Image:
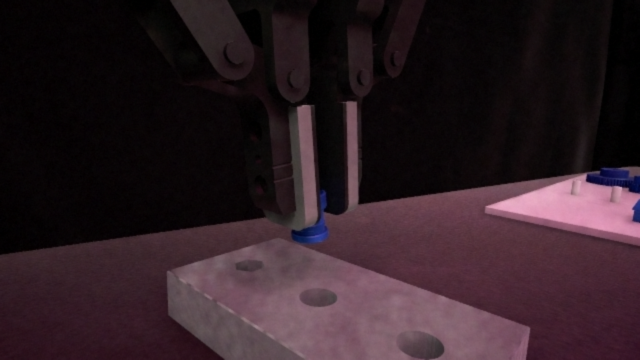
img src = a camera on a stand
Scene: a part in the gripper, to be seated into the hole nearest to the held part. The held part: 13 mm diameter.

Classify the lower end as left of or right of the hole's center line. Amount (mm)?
Left, 3.6 mm
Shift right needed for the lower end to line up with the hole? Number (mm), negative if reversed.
3.6
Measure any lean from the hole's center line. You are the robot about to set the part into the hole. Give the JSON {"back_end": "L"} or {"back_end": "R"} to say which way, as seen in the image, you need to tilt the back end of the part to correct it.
{"back_end": "R"}
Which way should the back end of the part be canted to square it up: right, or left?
It should be canted right.
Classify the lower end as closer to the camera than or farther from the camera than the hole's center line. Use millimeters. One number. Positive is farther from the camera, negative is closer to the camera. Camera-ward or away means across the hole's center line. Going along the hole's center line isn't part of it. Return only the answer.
-5.6
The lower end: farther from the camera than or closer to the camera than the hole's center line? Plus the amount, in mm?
Closer, 5.6 mm
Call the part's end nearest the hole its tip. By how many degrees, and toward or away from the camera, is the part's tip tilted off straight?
3.8 degrees, away from the camera.
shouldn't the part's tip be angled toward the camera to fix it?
yes
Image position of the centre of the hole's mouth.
[318, 297]
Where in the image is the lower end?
[310, 236]
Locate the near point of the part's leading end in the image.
[309, 244]
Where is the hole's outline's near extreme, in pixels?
[318, 306]
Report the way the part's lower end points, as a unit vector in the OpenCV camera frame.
[0.06, 0.97, 0.24]
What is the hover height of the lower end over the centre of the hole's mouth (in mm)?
25.6 mm
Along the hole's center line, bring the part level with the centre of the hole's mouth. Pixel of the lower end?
[308, 304]
